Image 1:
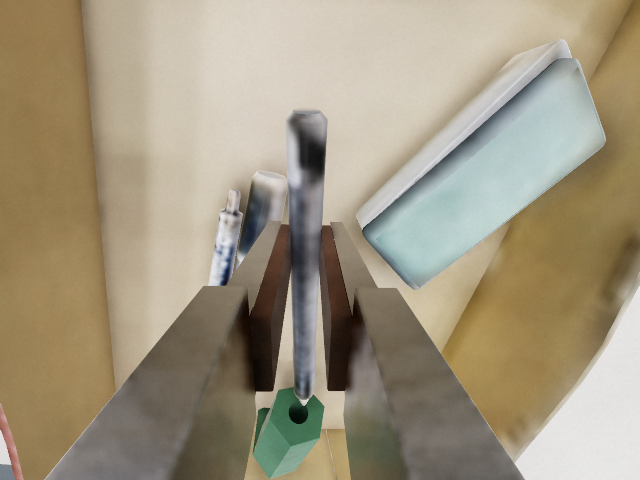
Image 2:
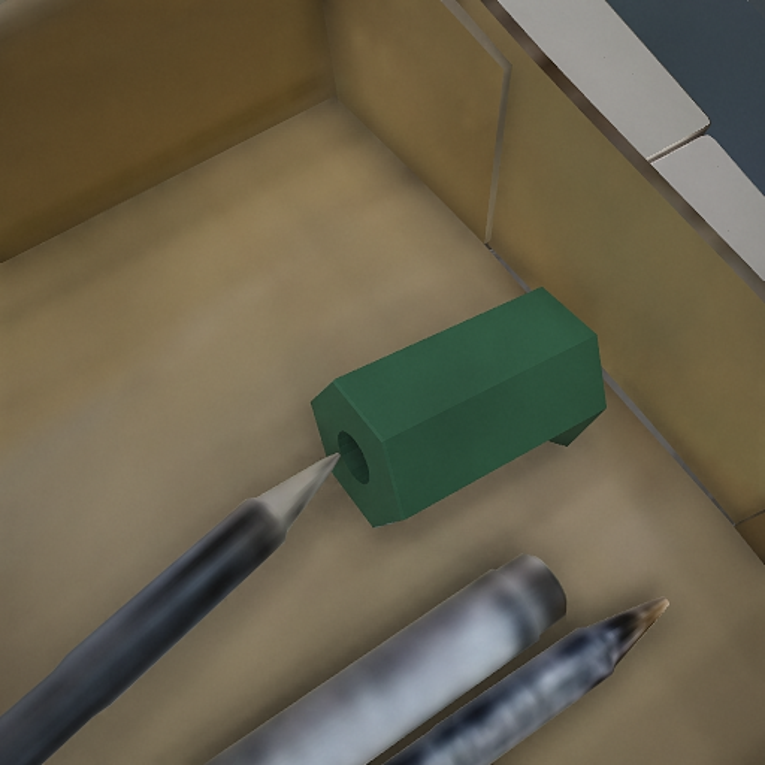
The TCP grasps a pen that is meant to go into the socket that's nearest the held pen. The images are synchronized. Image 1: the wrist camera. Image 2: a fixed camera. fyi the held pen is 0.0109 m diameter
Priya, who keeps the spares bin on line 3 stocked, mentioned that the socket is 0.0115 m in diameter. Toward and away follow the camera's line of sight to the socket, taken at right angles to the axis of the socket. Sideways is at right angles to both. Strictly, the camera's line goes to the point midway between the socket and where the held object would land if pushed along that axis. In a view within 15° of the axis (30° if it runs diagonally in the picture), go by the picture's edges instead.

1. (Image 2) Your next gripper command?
Swing the pen's back end 14° toward the top of the picture and 7° away from the viewer, pivoting on its leading end. Shift the pen 2 mm toward the bottom of the picture and 5 mm toward the viewer. Then slide it straight in.

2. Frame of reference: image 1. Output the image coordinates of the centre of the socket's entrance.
[298, 412]

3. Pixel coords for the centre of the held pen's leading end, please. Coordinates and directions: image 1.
[303, 405]

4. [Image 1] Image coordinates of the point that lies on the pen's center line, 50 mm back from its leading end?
[304, 361]

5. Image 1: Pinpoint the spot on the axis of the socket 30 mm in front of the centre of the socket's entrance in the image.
[313, 386]

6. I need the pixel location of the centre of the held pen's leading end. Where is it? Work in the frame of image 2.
[338, 454]

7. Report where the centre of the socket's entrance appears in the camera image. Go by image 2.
[353, 457]

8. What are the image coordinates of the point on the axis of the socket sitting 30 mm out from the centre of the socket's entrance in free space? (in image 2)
[214, 527]

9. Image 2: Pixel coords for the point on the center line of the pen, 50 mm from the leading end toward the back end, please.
[139, 634]

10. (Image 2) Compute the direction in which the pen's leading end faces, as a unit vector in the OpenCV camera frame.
[0.65, -0.56, 0.52]

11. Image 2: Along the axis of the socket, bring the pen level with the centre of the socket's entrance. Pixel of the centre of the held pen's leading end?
[342, 452]

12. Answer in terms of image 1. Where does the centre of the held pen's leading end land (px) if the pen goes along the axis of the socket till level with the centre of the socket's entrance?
[303, 405]

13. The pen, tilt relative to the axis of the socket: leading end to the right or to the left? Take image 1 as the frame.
Right

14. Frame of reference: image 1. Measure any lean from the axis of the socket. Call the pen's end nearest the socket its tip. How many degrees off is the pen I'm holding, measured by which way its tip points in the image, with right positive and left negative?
12°
